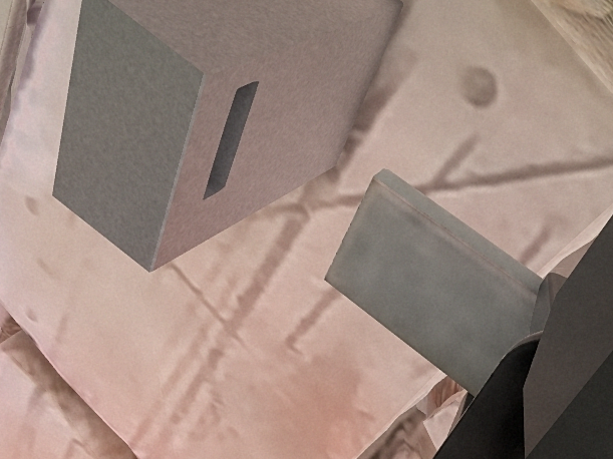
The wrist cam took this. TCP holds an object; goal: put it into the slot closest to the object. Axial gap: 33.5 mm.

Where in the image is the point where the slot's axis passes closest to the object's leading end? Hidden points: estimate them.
(344, 230)
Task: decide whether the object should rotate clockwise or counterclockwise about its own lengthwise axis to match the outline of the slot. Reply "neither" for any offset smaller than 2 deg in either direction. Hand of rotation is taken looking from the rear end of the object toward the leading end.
counterclockwise
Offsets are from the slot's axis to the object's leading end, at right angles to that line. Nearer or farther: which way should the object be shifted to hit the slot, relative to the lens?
Nearer
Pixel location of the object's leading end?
(353, 224)
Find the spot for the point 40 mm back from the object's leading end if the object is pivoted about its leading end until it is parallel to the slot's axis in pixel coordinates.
(493, 331)
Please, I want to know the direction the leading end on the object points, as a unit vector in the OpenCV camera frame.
[-0.80, -0.60, 0.08]
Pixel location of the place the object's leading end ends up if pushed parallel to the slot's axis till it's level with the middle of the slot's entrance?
(239, 136)
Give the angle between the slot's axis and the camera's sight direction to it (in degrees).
66 deg
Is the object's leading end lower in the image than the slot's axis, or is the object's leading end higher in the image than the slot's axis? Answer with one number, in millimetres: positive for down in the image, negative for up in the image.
-2.3
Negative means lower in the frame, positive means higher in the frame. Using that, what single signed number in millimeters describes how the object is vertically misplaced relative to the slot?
+2.3 mm
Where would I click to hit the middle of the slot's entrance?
(229, 142)
